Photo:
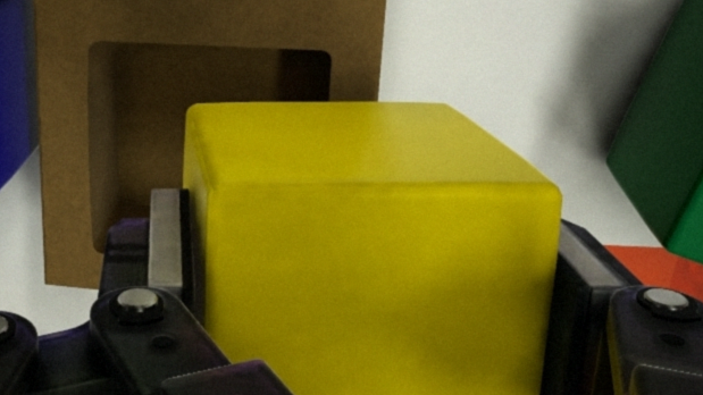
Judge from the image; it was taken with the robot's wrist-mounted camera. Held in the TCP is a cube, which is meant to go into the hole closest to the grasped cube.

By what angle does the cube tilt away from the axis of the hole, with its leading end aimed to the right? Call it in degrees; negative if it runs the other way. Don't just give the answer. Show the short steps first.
Leading end at (310, 223)
50 mm back along its center line: (366, 351)
If it were straight, that would be at (297, 370)
The difference has a component of 62.1 px to the right
At about 7.12 px/mm, that's 62.1 / 7.12 = 8.7 mm
Its tail end leans asin(8.7 / 50) = 10° that way, so its leading end points to the left
Answer: -10
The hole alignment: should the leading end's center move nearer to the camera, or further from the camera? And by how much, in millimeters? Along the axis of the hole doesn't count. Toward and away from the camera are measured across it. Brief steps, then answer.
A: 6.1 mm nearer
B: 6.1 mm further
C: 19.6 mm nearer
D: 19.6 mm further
Leading end at (310, 223), hole at (203, 158)
Gap along the axis ≈ 33.2 mm
Pushed straight in, it lands at (316, 160)
Its miss has a component of 24.6 px nearer to the camera
Scale that way ≈ 4.05 px/mm
Offset = 24.6 / 4.05 = 6.1 mm
Answer: B
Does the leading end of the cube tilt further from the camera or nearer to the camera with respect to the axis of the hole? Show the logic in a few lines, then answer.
Leading end at (310, 223)
50 mm back along its center line: (366, 351)
If it were straight, that would be at (297, 370)
The difference has a component of 32.7 px nearer to the camera
At about 5.98 px/mm, that's 32.7 / 5.98 = 5.5 mm
Its tail end leans asin(5.5 / 50) = 6° that way, so its leading end points further from the camera
Answer: Further
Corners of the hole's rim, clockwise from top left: (86, 38), (332, 51), (317, 274), (91, 253)
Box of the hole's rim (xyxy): [86, 38, 332, 274]
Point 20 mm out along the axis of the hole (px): (190, 192)
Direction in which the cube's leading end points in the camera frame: [0.01, -0.26, 0.97]
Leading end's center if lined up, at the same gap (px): (180, 219)
